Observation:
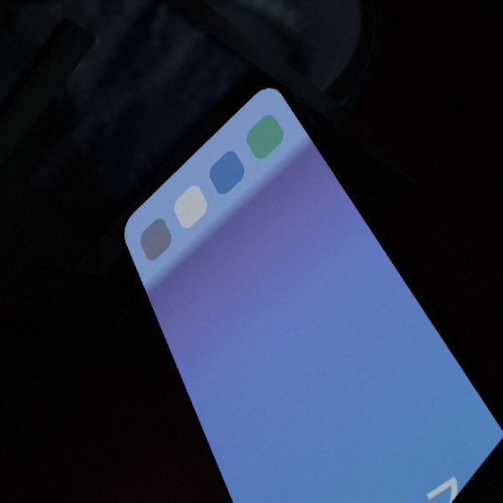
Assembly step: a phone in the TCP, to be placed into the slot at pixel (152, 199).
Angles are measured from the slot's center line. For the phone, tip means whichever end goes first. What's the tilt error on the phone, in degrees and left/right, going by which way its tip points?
6° left

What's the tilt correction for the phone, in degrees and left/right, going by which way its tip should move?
6° right

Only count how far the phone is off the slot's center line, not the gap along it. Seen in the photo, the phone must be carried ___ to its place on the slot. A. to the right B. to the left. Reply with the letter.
B

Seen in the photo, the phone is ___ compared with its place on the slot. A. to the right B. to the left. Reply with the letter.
A

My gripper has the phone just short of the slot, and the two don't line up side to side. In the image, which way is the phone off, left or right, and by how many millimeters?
Right, 18.4 mm

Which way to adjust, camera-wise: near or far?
Far.

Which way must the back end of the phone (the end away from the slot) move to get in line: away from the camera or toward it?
Toward it

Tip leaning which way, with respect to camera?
Toward the camera.

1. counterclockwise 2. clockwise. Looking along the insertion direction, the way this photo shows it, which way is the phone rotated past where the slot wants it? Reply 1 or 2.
2
